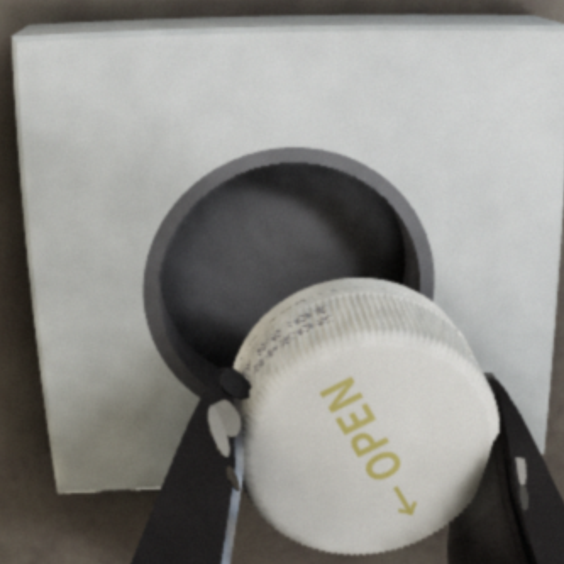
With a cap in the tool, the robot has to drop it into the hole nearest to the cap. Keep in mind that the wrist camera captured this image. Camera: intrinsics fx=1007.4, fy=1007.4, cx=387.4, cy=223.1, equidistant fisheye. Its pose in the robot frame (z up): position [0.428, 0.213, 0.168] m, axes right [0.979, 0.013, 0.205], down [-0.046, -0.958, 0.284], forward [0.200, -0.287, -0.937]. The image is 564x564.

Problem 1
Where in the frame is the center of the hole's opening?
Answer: [291, 292]
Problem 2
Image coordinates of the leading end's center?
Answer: [350, 388]
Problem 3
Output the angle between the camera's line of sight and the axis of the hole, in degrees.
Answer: 21 deg
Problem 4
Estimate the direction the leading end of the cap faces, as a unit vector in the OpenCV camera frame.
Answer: [-0.19, -0.33, 0.93]
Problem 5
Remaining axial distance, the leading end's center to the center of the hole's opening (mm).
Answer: 12.7 mm
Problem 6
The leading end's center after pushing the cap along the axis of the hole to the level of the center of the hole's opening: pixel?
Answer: [334, 347]
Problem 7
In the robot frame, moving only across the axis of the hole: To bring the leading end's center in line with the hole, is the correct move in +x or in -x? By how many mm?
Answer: -x, 5.8 mm
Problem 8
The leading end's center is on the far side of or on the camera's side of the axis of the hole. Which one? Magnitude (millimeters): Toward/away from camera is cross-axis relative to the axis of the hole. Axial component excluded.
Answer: far side, 9.7 mm
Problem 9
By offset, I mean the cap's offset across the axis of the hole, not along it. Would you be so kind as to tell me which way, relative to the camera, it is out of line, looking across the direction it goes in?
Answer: Away from the camera
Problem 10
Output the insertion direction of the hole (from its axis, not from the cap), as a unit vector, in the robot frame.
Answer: [0.00, 0.00, -1.00]
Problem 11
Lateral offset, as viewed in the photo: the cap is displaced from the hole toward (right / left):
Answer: Right
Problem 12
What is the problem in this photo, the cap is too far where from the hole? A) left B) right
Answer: B
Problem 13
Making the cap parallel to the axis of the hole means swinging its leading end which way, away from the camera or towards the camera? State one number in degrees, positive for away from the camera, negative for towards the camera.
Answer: 2
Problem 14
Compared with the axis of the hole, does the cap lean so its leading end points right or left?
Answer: right
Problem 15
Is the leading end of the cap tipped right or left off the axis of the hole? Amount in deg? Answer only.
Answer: right, 2 deg
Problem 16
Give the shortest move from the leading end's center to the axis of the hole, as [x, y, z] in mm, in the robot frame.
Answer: [-5.8, 8.4, 0.0]
